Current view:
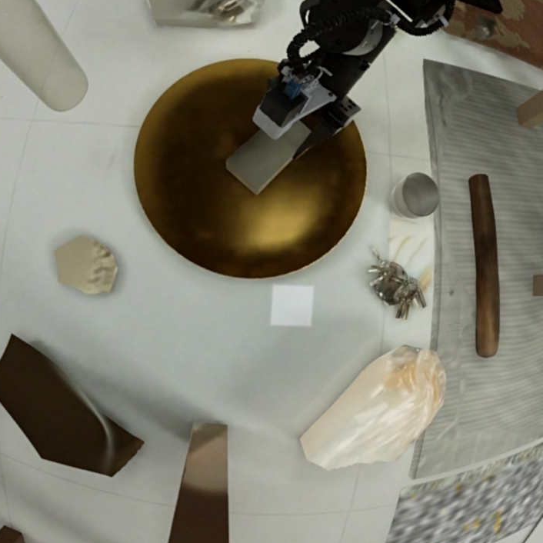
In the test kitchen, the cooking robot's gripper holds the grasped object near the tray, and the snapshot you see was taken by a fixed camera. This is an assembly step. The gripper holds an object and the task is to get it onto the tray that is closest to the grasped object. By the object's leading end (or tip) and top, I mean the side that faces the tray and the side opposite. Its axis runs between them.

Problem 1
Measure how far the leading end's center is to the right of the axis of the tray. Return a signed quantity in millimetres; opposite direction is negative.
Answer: -12.9
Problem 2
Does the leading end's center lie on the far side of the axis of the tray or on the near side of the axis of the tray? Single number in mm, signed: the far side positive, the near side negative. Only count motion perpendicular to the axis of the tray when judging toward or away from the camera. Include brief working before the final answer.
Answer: Leading end at [269, 155], tray at [276, 165]
Gap along the axis ≈ 2.3 mm
Pushed straight on, it lands at [269, 155]
Its miss has a component of 6.8 px to the far side
Scale that way ≈ 0.71 px/mm
Offset = 6.8 / 0.71 = 9.6 mm
Answer: +9.6
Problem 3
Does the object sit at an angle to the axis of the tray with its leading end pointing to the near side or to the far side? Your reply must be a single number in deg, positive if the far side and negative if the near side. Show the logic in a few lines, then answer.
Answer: Leading end at [269, 155]
30 mm back along its center line: [271, 146]
If it were straight, that would be at [271, 147]
The difference has a component of 0.5 px to the far side
At about 0.75 px/mm, that's 0.5 / 0.75 = 0.7 mm
Its top leans asin(0.7 / 30) = 1° that way, so its leading end points to the near side
Answer: -1
